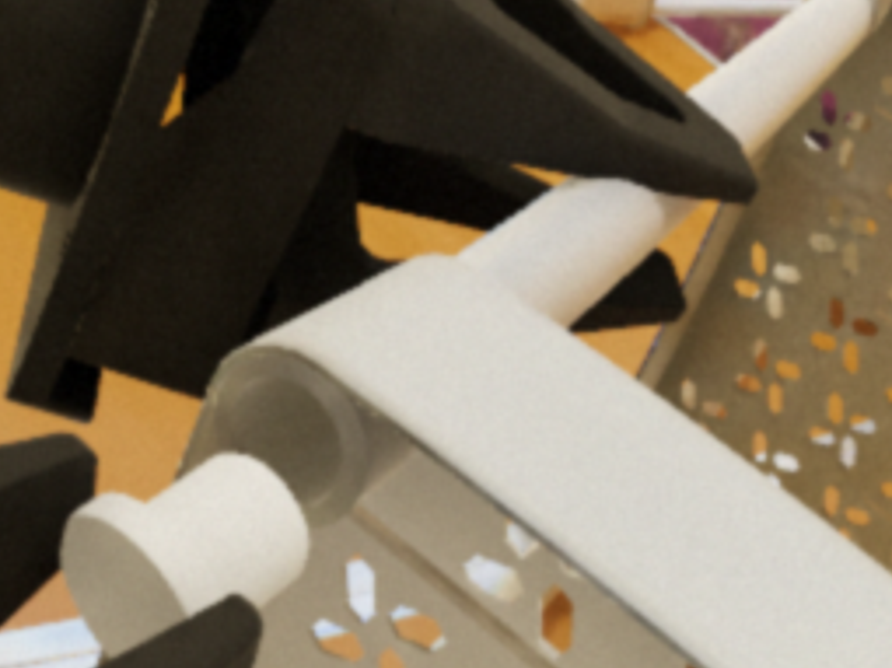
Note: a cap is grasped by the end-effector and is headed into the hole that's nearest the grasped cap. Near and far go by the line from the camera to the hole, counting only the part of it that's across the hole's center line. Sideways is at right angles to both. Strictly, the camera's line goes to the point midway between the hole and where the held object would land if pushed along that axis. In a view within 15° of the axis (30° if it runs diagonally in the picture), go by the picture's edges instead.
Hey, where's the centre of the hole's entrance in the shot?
(285, 442)

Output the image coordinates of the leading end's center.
(260, 513)

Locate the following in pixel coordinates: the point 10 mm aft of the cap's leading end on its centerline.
(177, 574)

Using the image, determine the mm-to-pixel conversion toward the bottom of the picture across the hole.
10.0

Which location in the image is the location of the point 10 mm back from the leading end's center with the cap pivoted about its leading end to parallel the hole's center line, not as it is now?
(190, 561)

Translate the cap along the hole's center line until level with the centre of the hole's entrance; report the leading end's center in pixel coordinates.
(359, 441)

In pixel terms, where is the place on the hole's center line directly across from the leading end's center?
(183, 510)

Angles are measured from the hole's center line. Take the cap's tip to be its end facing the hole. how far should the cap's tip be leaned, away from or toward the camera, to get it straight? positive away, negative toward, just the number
+14°

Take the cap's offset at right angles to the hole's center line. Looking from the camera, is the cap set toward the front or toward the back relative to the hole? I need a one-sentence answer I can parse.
It is set toward the front.

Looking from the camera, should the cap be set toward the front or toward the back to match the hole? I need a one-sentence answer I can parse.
It should be set toward the back.

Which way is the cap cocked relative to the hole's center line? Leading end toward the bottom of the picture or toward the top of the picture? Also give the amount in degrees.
2 deg up

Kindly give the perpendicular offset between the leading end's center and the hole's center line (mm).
9.1
